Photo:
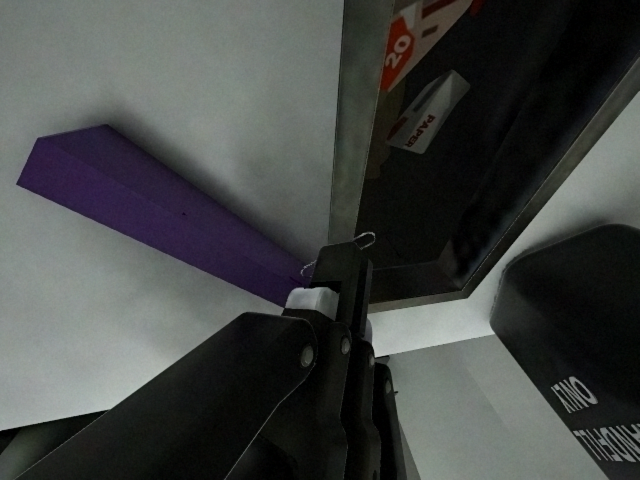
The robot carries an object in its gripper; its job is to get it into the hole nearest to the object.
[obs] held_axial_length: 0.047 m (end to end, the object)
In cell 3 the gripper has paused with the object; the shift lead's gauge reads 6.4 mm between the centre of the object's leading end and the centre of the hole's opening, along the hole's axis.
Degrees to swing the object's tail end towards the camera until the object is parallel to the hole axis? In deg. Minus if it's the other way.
1
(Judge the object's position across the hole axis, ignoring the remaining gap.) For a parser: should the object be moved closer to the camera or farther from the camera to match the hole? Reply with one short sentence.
It should be moved farther from the camera.
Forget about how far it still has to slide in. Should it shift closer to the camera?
No
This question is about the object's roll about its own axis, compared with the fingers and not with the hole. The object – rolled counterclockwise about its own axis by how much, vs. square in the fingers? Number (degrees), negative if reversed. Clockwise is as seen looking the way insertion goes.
-5
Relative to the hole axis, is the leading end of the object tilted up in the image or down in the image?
up
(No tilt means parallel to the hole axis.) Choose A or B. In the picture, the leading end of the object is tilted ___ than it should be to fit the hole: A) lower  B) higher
B
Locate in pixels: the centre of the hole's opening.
(296, 281)
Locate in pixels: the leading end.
(302, 276)
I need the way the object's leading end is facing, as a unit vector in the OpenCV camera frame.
[-0.83, 0.49, 0.28]
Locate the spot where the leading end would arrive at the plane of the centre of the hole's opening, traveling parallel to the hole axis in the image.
(294, 281)
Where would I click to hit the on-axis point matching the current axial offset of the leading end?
(304, 275)
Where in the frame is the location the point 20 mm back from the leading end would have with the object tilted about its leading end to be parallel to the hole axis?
(329, 256)
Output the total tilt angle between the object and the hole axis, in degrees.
6
